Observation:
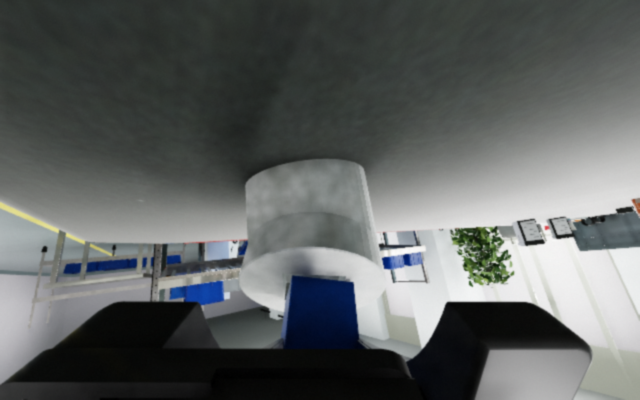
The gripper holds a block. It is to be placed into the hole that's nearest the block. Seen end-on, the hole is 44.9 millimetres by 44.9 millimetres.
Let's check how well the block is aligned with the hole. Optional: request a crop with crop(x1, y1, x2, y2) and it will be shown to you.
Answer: crop(240, 220, 380, 360)
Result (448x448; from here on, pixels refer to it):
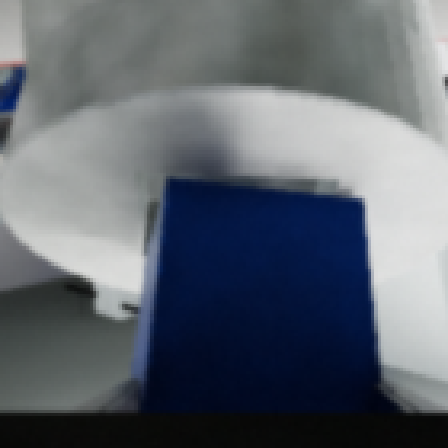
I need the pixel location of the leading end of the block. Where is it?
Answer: (247, 229)
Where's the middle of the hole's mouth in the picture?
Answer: (232, 221)
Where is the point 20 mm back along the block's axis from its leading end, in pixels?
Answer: (245, 320)
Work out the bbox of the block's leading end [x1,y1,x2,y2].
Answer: [145, 176, 365, 272]
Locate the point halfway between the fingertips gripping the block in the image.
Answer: (252, 398)
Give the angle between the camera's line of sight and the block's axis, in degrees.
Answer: 66.8
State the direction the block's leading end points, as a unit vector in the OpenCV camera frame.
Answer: [0.01, -0.70, 0.72]
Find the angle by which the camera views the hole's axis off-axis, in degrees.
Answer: 65.7
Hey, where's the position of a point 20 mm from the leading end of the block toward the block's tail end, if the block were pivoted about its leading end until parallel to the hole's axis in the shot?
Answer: (246, 320)
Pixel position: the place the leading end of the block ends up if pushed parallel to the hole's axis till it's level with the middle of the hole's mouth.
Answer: (247, 222)
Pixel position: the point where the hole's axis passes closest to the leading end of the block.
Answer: (232, 228)
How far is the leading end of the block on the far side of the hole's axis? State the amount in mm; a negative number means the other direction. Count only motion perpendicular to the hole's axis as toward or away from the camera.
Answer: 0.3
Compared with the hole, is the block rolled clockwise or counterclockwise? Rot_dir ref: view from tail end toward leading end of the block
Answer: clockwise
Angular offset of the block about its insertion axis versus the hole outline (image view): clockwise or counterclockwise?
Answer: clockwise
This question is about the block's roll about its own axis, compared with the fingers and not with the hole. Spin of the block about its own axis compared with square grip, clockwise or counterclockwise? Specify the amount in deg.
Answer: 12.0 degrees clockwise
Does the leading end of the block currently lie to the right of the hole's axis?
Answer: yes
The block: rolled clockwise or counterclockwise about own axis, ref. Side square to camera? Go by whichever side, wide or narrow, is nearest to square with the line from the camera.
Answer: clockwise
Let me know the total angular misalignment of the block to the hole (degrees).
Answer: 0.7
